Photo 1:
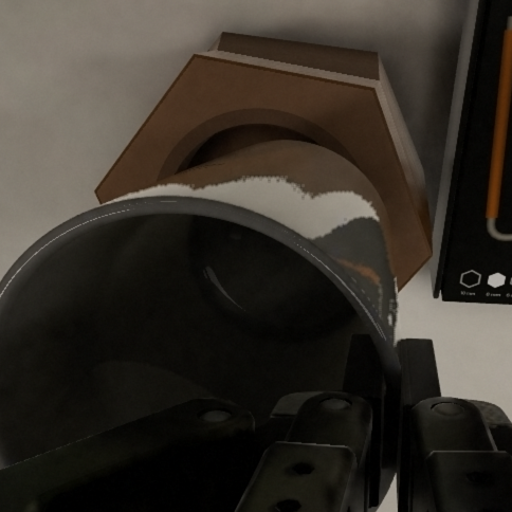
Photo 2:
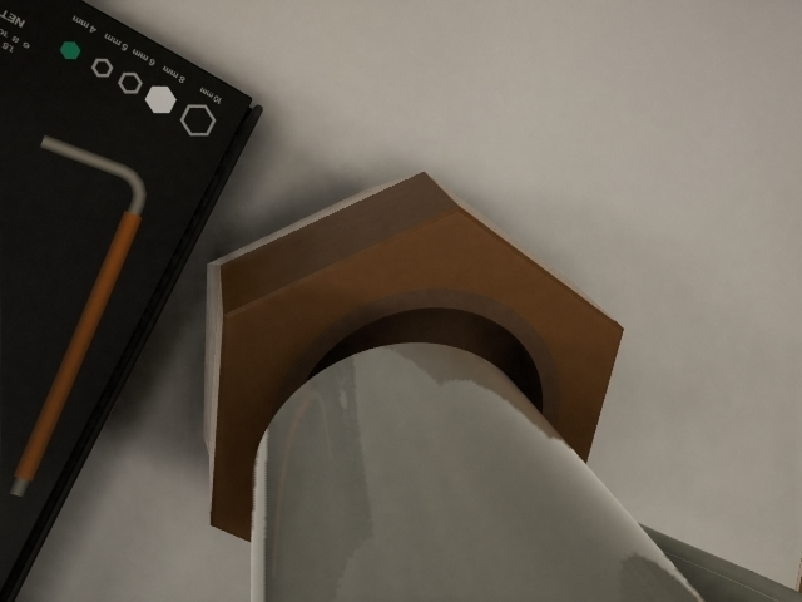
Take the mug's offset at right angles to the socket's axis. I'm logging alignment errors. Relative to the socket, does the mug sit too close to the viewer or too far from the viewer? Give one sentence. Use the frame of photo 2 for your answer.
It sits too close to the viewer.
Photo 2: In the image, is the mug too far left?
Yes
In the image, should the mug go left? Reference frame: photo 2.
No
